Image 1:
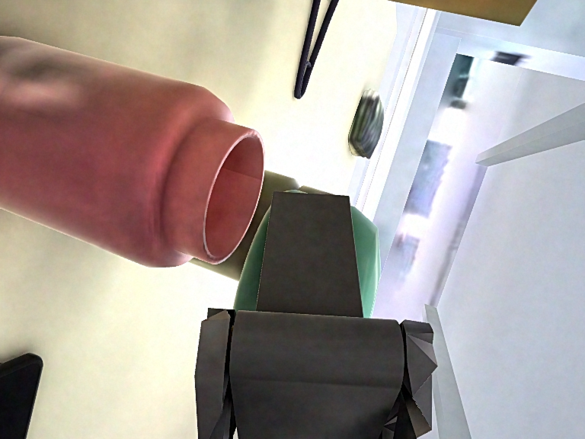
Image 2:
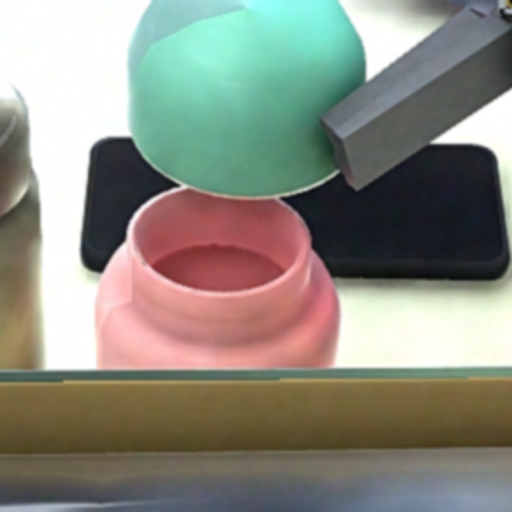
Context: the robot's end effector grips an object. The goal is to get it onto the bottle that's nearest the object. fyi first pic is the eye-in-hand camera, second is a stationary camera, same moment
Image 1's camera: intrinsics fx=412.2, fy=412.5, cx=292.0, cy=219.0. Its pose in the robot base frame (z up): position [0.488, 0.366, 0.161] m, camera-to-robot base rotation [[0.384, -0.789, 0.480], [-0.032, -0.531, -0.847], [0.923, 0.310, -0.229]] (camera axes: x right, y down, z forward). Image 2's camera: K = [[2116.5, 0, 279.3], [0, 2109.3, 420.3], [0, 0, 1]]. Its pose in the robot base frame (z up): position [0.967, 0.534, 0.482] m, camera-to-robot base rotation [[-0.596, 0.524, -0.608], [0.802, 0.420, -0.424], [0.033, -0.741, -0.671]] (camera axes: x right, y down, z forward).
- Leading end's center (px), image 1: (268, 281)
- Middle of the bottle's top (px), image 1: (236, 198)
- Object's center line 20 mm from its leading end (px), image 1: (317, 296)
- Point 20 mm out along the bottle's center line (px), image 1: (281, 213)
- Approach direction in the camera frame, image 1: [-0.92, -0.31, 0.23]
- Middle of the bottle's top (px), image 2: (218, 239)
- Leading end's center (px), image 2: (245, 121)
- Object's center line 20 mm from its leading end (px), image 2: (246, 67)
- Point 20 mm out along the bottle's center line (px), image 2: (219, 184)
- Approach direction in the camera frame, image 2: [-0.03, 0.74, 0.67]
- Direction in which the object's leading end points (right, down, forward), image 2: [-0.02, 0.69, 0.72]
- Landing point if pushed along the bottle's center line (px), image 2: (243, 188)
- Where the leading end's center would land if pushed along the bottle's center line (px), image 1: (212, 260)
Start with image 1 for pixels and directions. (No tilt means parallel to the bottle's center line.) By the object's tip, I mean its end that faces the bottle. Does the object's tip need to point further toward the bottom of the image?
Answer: No
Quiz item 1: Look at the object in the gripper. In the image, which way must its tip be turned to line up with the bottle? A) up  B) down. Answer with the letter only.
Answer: A
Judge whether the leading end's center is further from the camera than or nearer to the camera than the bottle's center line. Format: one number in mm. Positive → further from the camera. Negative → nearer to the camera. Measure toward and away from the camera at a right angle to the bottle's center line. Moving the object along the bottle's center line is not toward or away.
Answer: -1.9
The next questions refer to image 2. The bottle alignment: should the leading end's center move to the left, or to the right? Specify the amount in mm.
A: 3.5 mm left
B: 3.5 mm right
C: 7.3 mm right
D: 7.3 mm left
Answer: D
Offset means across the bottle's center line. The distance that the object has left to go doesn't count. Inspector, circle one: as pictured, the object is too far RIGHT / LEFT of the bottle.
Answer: Right
